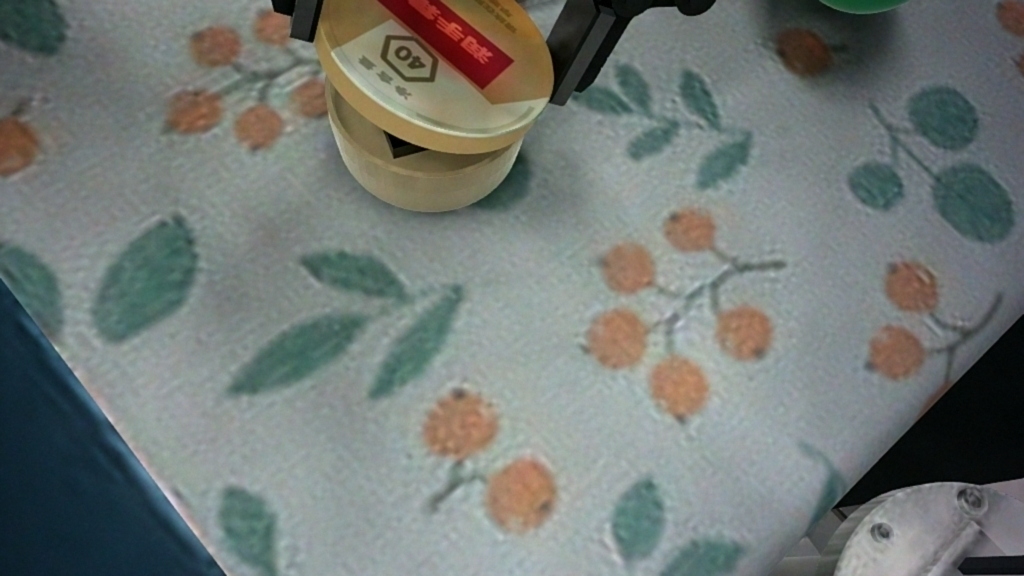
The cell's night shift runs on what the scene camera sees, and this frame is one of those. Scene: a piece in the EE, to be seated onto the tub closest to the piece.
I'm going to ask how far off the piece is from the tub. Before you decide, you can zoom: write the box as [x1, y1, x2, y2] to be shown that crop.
[260, 0, 610, 350]
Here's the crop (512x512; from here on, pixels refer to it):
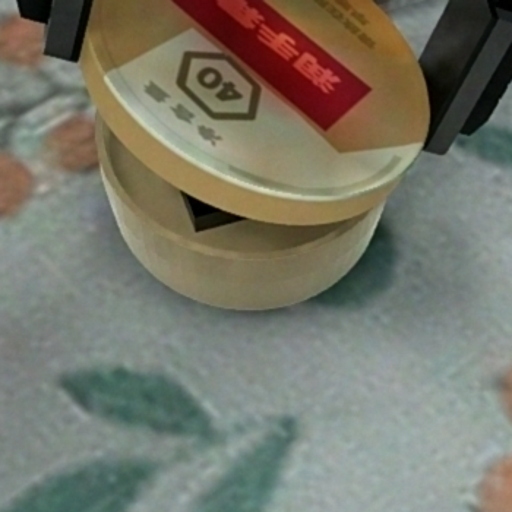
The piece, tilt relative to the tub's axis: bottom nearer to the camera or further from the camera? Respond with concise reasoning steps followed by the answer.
Bottom at [253, 86]
10 mm back along its center line: [268, 52]
If it were straight, that would be at [254, 55]
The difference has a component of 6.1 px further from the camera
At about 3.94 px/mm, that's 6.1 / 3.94 = 1.5 mm
Its tail end leans asin(1.5 / 10) = 9° that way, so its bottom points nearer to the camera
Final answer: nearer
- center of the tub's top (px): [249, 126]
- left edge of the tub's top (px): [92, 117]
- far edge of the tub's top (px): [252, 5]
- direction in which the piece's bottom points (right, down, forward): [-0.39, 0.48, 0.79]
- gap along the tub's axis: 13.2 mm
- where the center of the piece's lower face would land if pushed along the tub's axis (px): [252, 124]
